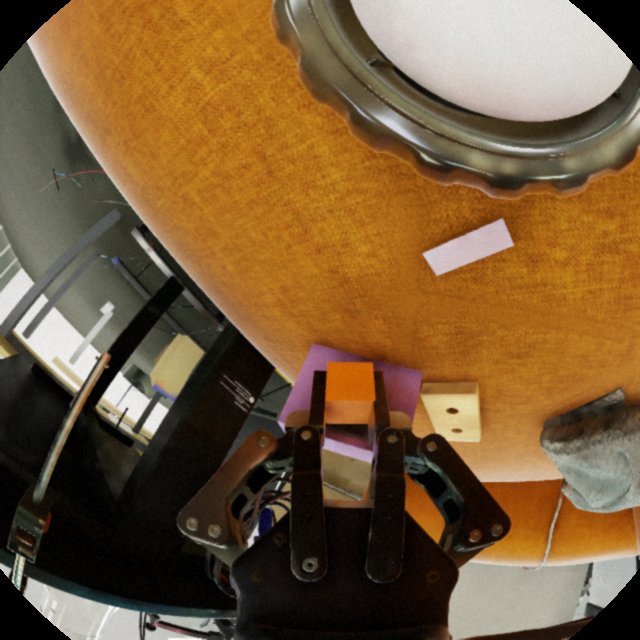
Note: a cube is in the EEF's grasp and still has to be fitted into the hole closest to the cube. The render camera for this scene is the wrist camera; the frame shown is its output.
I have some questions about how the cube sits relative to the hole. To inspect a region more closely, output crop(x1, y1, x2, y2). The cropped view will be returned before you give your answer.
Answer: crop(310, 350, 410, 450)
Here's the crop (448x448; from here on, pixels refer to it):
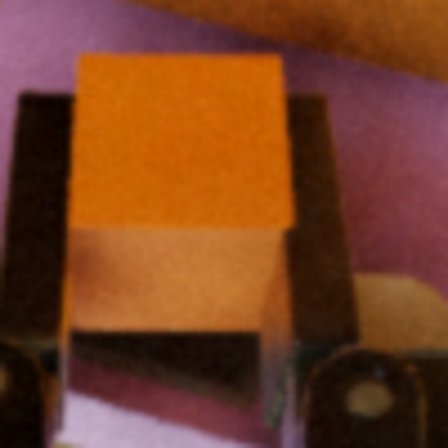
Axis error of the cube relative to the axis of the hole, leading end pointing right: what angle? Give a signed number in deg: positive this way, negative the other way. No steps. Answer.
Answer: 0
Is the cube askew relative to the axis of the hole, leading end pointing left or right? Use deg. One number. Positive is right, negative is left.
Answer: 0
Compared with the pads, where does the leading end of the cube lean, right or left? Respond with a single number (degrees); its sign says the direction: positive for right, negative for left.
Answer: 1
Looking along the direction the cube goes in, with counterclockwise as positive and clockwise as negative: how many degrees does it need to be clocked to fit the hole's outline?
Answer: -17°
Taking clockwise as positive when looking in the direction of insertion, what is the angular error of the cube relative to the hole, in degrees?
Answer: -17°
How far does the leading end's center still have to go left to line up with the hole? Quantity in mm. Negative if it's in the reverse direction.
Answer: 0.2
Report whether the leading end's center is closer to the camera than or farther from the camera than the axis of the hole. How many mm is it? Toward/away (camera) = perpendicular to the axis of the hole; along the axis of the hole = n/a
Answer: Farther, 0.4 mm
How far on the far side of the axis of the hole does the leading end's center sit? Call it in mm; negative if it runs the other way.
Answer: 0.4
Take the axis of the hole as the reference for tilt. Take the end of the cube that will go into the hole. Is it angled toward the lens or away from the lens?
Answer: Toward the lens
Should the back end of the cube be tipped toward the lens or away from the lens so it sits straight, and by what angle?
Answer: Toward the lens, 10°
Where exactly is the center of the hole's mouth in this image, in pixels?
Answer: [170, 265]
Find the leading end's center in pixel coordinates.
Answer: [172, 248]
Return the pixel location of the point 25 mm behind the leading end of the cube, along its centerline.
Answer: [181, 138]
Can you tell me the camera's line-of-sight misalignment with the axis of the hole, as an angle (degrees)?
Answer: 21 degrees
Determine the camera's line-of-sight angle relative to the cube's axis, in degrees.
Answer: 31 degrees
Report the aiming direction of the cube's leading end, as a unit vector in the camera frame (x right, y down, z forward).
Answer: [0.04, 0.75, 0.66]
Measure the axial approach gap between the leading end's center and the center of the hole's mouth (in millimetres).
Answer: 5.4 mm
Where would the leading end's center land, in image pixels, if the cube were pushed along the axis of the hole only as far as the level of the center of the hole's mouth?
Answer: [171, 262]
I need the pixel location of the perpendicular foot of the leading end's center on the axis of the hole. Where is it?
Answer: [171, 250]
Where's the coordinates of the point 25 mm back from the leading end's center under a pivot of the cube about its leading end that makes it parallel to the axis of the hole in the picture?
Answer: [177, 168]
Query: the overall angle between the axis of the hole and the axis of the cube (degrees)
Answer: 10 degrees
